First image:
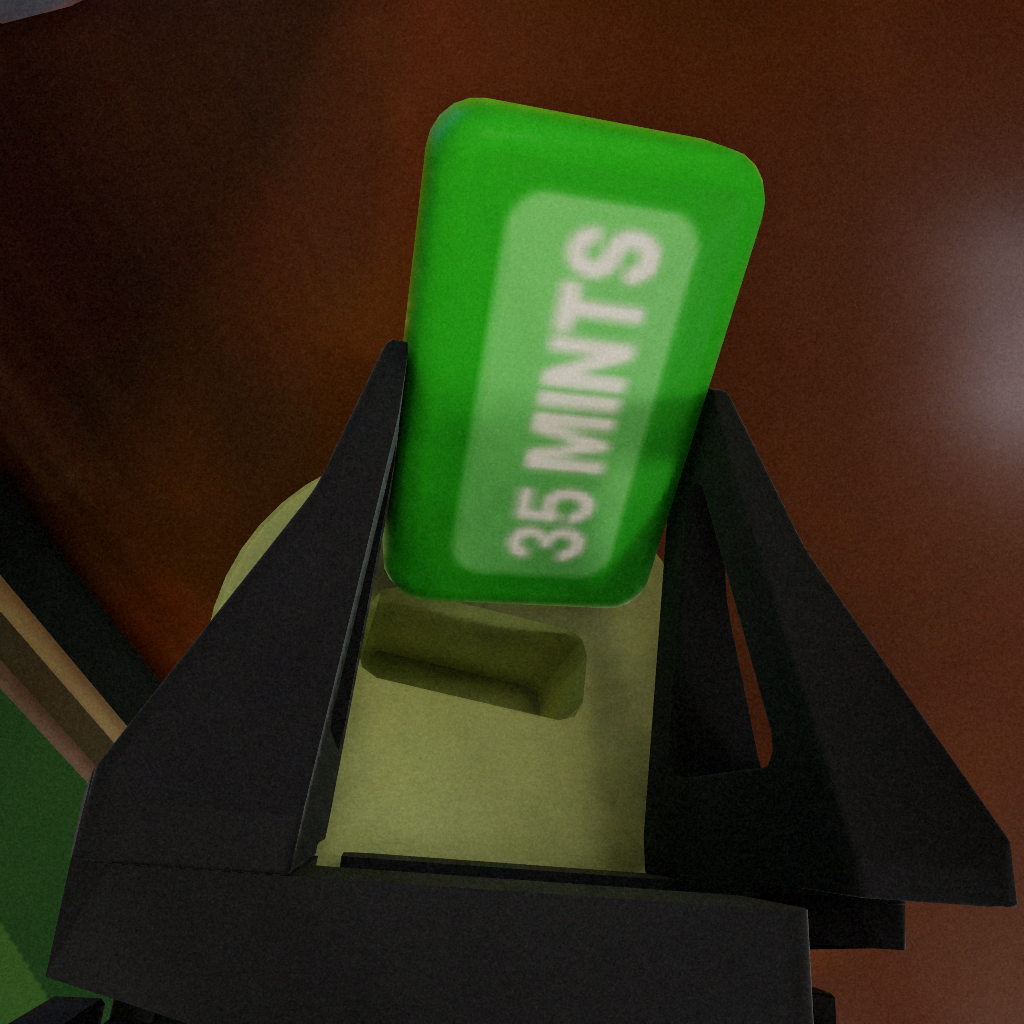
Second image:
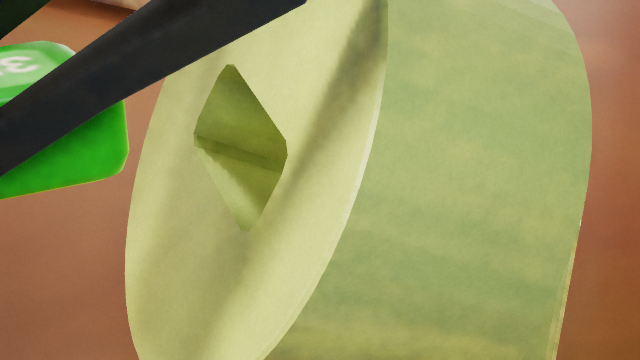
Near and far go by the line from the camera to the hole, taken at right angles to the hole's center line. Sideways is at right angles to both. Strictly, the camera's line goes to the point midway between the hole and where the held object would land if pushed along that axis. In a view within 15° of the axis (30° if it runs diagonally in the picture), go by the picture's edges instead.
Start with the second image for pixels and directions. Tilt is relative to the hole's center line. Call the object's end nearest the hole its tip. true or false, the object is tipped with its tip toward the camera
true

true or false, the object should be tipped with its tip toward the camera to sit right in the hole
false

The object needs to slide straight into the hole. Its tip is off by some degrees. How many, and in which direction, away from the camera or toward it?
2 degrees, toward the camera.

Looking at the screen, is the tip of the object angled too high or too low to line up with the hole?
Too high

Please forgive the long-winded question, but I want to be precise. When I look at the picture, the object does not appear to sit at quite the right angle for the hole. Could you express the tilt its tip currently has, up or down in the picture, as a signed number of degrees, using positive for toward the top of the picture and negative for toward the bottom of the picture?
+27°

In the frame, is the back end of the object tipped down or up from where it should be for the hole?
down

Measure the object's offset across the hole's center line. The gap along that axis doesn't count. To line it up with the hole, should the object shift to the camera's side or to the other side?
the other side

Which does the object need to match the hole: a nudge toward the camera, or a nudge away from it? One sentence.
It needs a nudge away from the camera.

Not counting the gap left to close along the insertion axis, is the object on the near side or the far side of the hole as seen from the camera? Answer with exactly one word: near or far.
near
